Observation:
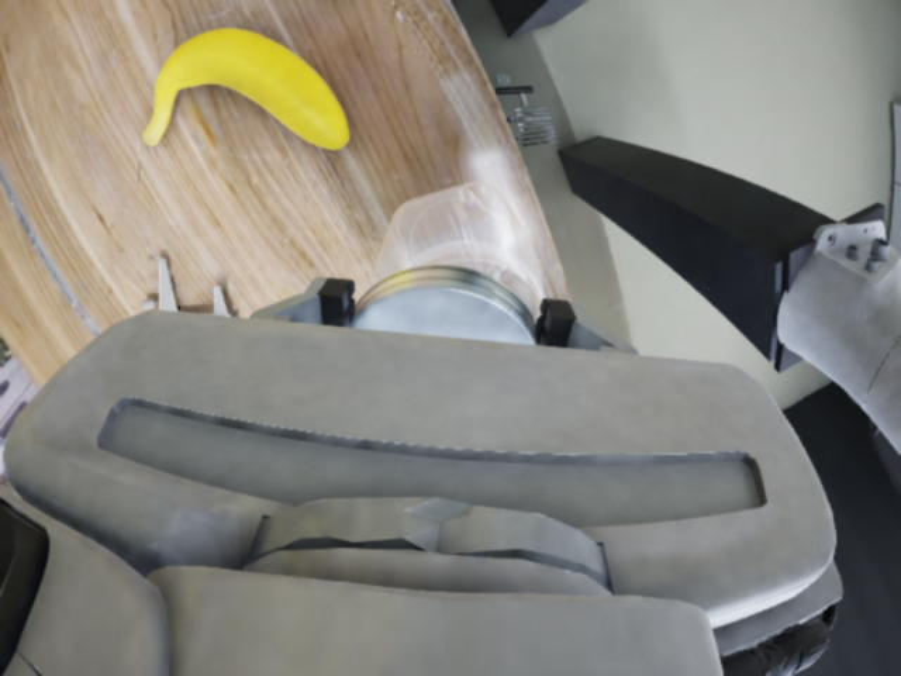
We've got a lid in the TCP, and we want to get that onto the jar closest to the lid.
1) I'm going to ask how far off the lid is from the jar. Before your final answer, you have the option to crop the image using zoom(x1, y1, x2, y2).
zoom(250, 90, 660, 500)
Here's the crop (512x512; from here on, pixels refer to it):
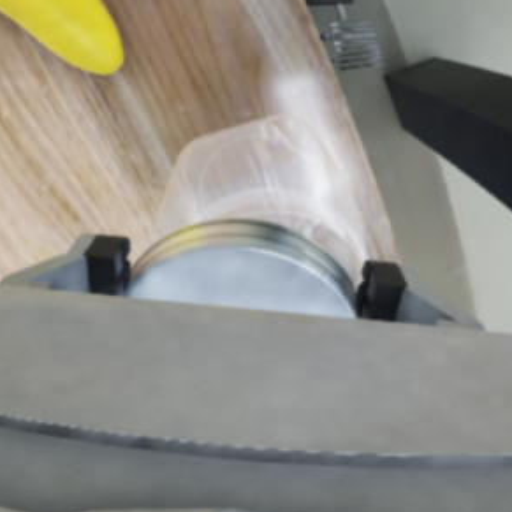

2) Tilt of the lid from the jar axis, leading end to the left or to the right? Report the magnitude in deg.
right, 4°

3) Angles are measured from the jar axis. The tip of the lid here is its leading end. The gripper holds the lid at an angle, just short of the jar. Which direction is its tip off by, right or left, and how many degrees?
Right, 4 degrees

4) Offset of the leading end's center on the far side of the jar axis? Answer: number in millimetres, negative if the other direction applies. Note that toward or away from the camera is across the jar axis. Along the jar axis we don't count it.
-1.5

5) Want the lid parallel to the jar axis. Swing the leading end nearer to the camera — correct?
no

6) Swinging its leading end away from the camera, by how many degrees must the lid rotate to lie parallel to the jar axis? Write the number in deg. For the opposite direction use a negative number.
5

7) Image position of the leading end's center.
(238, 325)

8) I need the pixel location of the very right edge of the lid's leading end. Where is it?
(359, 322)

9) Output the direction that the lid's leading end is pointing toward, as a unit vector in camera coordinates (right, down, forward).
[0.04, -0.62, 0.79]

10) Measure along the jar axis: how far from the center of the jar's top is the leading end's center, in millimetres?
13.3 mm

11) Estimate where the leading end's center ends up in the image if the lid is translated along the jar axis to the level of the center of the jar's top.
(238, 304)
